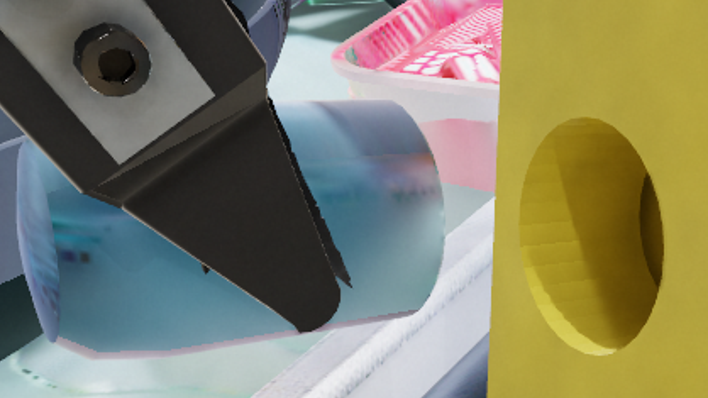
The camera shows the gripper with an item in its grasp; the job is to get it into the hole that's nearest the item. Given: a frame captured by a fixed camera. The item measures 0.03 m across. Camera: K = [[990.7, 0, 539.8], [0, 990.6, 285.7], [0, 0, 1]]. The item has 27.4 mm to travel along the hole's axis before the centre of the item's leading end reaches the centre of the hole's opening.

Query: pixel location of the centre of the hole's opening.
(584,237)
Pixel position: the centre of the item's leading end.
(392,209)
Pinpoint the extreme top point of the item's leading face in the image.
(379,99)
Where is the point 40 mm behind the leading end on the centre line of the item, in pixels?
(79,240)
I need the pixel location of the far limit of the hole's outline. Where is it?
(519,241)
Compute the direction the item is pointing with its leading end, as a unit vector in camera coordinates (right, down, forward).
[0.81, -0.13, 0.57]
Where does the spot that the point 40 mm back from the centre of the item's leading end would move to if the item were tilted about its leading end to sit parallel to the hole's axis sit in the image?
(78,231)
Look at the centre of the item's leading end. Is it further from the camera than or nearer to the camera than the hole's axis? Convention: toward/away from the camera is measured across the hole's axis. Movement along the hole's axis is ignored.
further
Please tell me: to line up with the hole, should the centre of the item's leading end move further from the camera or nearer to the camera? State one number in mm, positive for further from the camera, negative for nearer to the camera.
-6.7
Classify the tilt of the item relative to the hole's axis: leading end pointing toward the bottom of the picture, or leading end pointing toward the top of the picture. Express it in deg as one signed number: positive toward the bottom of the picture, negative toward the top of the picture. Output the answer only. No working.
-1
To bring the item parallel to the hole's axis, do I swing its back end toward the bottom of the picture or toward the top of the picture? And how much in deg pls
up, 1 deg
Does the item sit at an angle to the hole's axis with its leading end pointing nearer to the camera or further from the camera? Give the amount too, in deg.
further, 1 deg
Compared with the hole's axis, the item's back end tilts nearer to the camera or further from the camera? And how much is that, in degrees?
nearer, 1 deg
